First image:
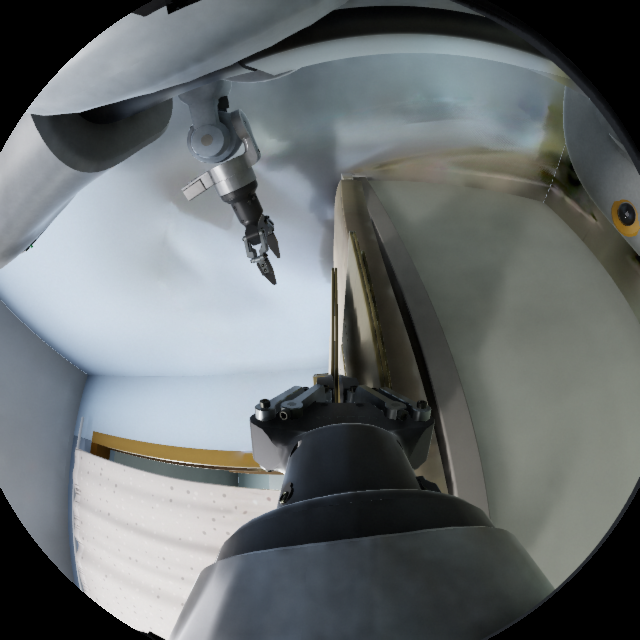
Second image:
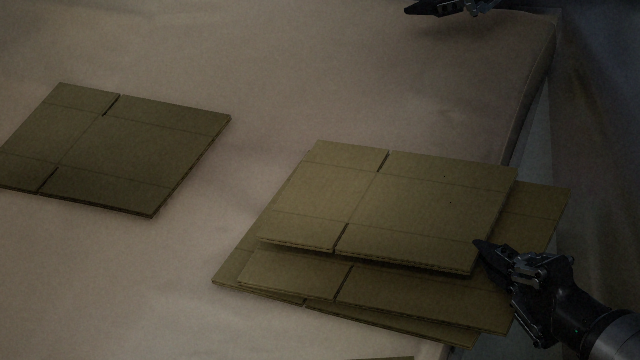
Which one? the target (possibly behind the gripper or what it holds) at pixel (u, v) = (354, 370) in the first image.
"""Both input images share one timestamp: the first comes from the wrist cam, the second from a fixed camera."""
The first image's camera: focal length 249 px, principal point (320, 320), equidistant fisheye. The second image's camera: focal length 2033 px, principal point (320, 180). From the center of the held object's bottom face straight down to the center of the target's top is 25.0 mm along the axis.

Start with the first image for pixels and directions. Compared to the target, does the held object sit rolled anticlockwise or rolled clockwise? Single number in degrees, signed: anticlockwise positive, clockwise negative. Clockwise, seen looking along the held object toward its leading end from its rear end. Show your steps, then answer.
Across its leading end, its midline runs from (333, 437) to (334, 316)
Matched to the target, that would run from (333, 437) to (334, 314)
So it's rolled about 3° anticlockwise
Answer: +3
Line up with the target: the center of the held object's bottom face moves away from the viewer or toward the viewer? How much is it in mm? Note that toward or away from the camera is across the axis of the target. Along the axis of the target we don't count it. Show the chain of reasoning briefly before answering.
The first image: leading end at (334, 371), target at (354, 370)
The second image: leading end at (389, 206), target at (405, 234)
Let g be the gap along the axis, d the offset away from the first image's camera, and s the offset downward in the first image
s ≈ -2.5 mm
In the first image it looks 27.0 mm out along the axis: 0.99 g + 0.12 d = 27.0
In the second image it looks -12.2 mm across the axis (right is positive): -0.75 d - 0.66 s = -12.2
Solving: g = 25.0 mm, d = 18.5 mm
Answer: 18.5 mm toward
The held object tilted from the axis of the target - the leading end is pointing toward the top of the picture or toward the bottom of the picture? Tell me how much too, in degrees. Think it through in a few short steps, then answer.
Leading end at (334, 371)
10 mm back along its center line: (327, 371)
If it were straight, that would be at (327, 371)
The difference has a component of 0.9 px toward the top of the picture
At about 0.74 px/mm, that's 0.9 / 0.74 = 1.2 mm
Its rear end leans asin(1.2 / 10) = 7° that way, so its leading end points toward the bottom of the picture
Answer: 7 degrees down
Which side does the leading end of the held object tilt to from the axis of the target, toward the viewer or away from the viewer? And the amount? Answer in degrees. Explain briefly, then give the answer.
If it were straight, the held object would be seen about 88° from end-on
It's seen about 88° from end-on
Its rear end leans 88 - 88 = 0°
Answer: 0 degrees
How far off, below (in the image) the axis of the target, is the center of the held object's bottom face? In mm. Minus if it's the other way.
-2.5
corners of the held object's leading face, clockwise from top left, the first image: (337, 267), (338, 425), (331, 442), (332, 346)
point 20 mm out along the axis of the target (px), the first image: (339, 372)
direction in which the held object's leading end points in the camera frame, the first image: [1.00, 0.02, -0.03]
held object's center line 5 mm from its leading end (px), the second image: (389, 202)
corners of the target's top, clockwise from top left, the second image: (317, 147), (572, 188), (506, 332), (234, 281)
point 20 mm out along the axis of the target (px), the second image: (404, 218)
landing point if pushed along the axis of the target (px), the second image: (392, 226)
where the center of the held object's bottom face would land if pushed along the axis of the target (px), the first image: (353, 369)
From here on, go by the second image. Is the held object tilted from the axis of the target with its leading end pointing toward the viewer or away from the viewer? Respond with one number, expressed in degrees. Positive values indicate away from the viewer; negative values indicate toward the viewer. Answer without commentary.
-5
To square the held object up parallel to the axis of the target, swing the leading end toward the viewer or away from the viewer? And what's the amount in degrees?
5 degrees away
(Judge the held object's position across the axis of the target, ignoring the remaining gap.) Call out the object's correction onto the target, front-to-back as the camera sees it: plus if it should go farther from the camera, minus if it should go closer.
-14.0 mm
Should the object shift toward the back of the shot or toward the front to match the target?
Toward the front
